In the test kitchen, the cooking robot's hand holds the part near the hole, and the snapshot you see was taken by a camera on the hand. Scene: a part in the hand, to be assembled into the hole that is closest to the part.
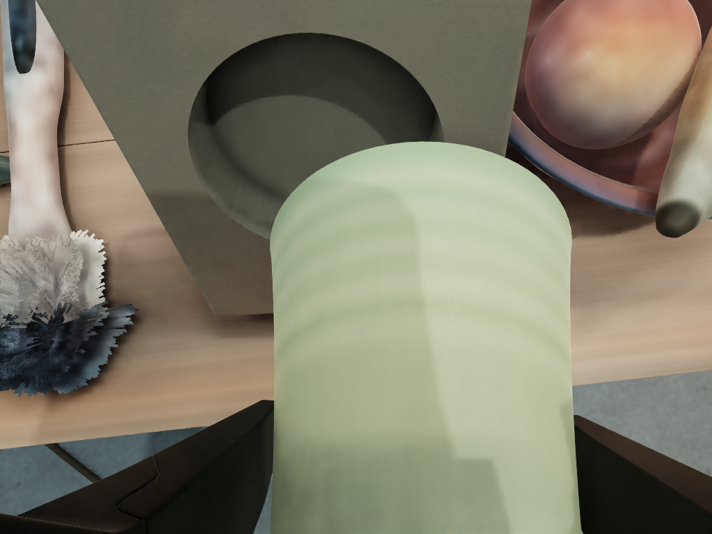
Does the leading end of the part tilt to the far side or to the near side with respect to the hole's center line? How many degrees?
1° to the near side
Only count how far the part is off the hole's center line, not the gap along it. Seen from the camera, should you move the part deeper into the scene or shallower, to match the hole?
Shallower
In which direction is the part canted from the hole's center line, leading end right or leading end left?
right
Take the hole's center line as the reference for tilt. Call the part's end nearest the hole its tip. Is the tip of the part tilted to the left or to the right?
The tip is tilted to the right.
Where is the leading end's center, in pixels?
(415, 263)
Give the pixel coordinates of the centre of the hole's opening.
(317, 163)
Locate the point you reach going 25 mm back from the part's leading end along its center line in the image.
(416, 341)
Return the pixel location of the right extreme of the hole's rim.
(443, 162)
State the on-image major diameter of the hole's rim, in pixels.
257
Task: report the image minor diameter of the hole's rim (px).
214
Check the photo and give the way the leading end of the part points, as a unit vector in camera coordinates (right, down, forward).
[0.07, -0.76, 0.65]
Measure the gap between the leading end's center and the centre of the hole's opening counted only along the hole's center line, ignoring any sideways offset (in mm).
38.0
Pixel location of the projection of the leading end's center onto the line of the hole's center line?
(309, 249)
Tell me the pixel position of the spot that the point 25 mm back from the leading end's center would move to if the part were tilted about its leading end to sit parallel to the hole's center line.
(423, 340)
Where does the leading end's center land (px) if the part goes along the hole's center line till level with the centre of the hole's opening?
(405, 177)
